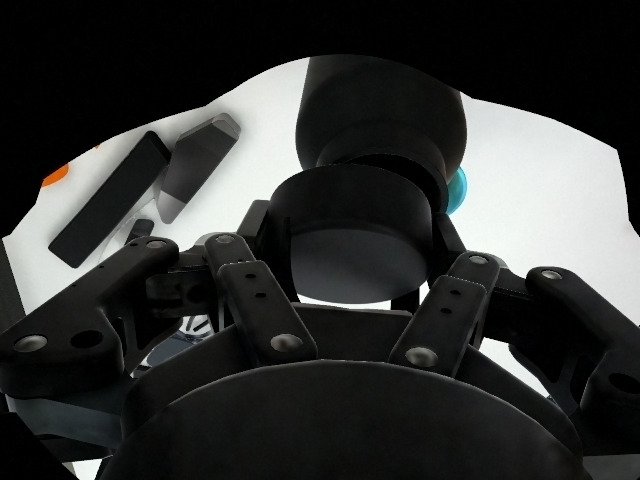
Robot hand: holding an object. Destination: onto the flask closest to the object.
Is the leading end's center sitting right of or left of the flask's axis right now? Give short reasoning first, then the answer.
Leading end at (348, 214), flask at (379, 203)
Gap along the axis ≈ 7.9 mm
Pushed straight on, it lands at (349, 200)
Its miss has a component of 29.8 px left
Scale that way ≈ 2.61 px/mm
Offset = 29.8 / 2.61 = 11.4 mm
Answer: left

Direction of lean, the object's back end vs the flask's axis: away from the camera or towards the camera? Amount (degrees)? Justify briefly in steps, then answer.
Leading end at (348, 214)
30 mm back along its center line: (345, 287)
If it were straight, that would be at (344, 276)
The difference has a component of 12.8 px away from the camera
At about 1.89 px/mm, that's 12.8 / 1.89 = 6.8 mm
Its back end leans asin(6.8 / 30) = 13° that way, so its leading end points towards the camera
Answer: away, 13°

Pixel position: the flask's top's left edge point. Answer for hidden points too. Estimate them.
(311, 201)

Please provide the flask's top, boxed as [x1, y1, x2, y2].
[312, 147, 449, 250]

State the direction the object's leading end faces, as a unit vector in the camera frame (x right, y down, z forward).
[0.07, -0.85, 0.52]

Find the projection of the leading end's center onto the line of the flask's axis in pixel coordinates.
(379, 217)
